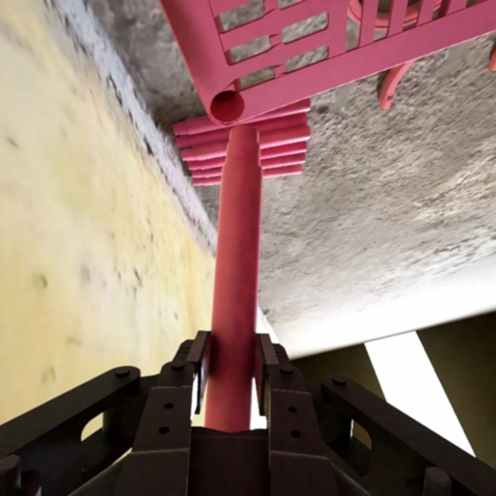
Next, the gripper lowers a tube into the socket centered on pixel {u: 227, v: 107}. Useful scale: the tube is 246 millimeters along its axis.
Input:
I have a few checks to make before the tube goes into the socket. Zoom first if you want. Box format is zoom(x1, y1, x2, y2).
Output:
zoom(140, 50, 340, 250)
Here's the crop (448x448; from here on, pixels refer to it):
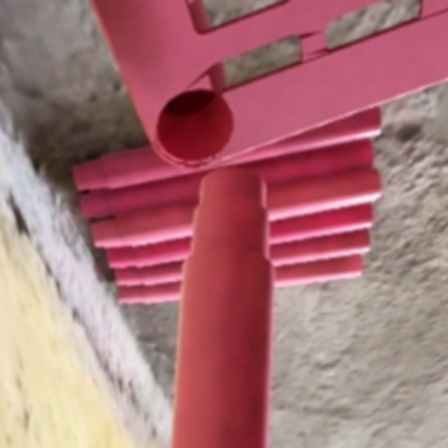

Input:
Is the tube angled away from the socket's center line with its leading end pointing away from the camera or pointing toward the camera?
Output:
Toward

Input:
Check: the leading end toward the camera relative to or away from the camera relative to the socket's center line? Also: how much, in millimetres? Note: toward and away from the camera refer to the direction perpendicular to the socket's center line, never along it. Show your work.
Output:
Leading end at x=233, y=187, socket at x=195, y=127
Gap along the axis ≈ 14.9 mm
Pushed straight in, it lands at x=223, y=153
Its miss has a component of 33.5 px away from the camera
Scale that way ≈ 3.19 px/mm
Offset = 33.5 / 3.19 = 10.5 mm
Answer: Away, 10.5 mm

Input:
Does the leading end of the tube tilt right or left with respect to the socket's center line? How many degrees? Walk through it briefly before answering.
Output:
Leading end at x=233, y=187
50 mm back along its center line: x=224, y=360
If it were straight, that would be at x=272, y=325
The difference has a component of 57.4 px left
At about 4.01 px/mm, that's 57.4 / 4.01 = 14.3 mm
Its tail end leans asin(14.3 / 50) = 17° that way, so its leading end points right
Answer: Right, 17 deg
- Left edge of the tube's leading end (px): x=201, y=188
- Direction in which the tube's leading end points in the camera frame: [0.05, -0.98, 0.20]
